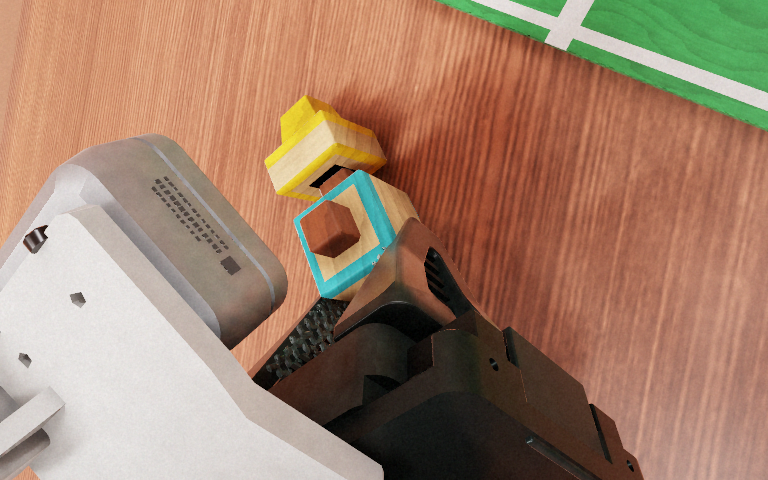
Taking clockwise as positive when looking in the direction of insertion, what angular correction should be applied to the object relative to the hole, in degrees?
-4.9°
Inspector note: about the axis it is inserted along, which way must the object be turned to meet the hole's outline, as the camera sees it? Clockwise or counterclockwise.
counterclockwise
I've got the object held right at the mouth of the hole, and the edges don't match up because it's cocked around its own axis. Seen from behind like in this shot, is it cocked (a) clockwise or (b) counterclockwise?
a
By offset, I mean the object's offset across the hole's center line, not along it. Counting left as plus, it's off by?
-2 mm
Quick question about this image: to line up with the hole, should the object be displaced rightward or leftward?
It should be displaced leftward.
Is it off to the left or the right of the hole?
right
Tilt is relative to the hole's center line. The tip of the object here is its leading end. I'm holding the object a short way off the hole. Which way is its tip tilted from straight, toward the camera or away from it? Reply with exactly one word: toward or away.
away
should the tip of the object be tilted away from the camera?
no
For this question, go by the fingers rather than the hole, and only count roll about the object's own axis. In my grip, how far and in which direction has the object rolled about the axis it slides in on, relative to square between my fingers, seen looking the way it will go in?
6.1° clockwise
